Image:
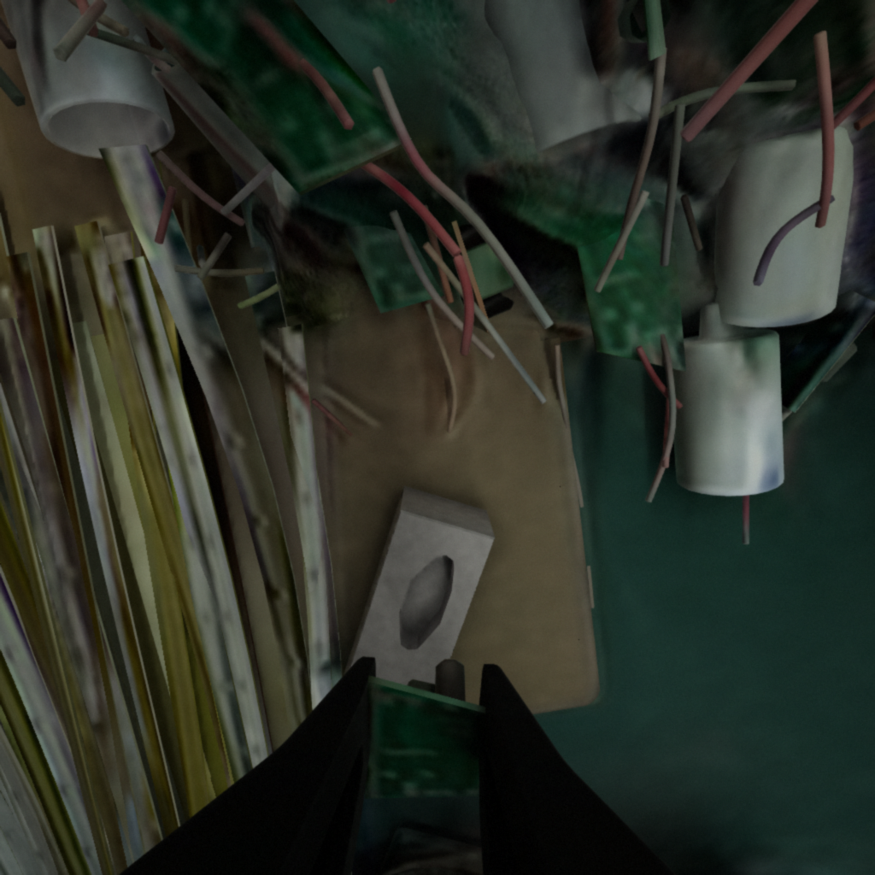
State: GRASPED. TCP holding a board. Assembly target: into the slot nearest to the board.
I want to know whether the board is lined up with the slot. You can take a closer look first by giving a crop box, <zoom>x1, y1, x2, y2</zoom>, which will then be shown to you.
<zoom>210, 495, 590, 875</zoom>
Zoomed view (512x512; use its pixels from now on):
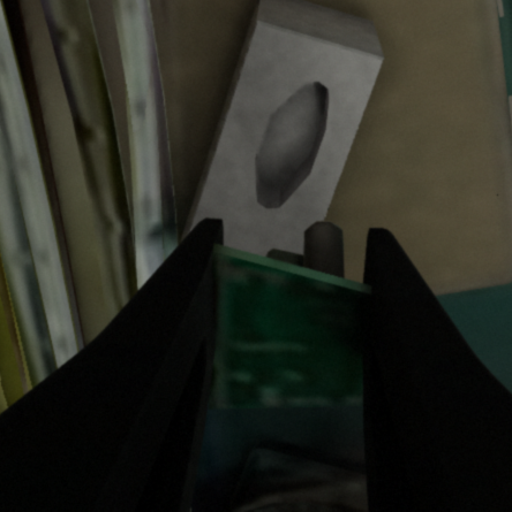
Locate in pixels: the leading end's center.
[291, 273]
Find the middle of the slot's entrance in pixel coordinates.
[289, 146]
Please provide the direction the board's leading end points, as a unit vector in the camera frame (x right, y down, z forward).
[-0.03, -0.51, 0.86]
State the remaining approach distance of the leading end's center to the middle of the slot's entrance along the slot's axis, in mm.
38 mm
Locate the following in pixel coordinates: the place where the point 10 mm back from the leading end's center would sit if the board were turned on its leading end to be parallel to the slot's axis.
[291, 323]
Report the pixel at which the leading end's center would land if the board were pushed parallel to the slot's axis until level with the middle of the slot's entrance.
[292, 144]
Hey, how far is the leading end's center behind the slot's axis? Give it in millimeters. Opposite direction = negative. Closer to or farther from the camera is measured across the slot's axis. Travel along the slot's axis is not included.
0
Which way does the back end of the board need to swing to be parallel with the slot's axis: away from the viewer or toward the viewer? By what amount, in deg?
toward, 18.0°
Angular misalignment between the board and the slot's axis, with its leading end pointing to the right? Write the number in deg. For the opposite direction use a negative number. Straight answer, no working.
-1.1
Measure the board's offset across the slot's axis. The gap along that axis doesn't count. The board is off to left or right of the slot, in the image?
Right
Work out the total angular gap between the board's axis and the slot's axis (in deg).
18.0°
